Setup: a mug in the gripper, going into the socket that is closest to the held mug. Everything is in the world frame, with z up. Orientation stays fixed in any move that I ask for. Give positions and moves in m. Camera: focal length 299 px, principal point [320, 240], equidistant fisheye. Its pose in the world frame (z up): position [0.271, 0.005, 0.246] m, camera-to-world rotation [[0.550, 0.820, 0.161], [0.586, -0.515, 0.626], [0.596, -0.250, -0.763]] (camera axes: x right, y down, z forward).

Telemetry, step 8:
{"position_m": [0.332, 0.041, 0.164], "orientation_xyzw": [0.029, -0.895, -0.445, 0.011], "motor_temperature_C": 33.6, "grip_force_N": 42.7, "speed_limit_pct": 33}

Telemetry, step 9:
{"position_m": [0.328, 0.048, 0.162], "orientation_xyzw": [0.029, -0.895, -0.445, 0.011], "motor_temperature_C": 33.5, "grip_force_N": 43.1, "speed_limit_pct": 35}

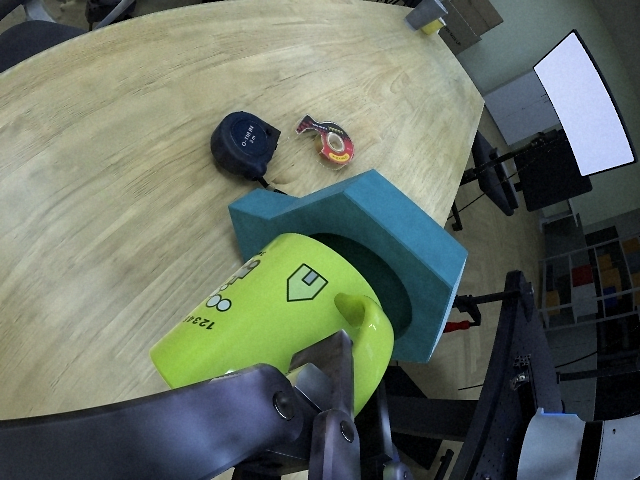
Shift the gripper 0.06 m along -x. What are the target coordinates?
[0.268, 0.048, 0.162]
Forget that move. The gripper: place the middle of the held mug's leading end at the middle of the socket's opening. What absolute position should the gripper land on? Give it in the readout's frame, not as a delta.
[0.341, 0.060, 0.162]
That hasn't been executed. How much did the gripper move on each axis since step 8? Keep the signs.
[-0.004, 0.007, -0.002]
